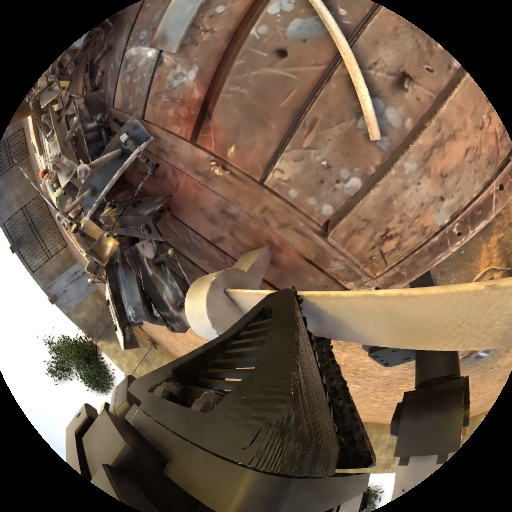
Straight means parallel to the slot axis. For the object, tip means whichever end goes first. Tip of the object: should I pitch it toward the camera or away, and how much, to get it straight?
Toward, 13°
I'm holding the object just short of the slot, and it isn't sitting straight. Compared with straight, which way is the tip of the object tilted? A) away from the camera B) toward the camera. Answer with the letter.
A
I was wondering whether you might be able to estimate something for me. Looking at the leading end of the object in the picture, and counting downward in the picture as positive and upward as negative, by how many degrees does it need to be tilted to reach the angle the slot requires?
+8°
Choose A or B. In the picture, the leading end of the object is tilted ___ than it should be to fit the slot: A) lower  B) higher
B
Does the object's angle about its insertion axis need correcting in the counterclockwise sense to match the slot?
Yes.
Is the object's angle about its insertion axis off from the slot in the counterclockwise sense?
No.
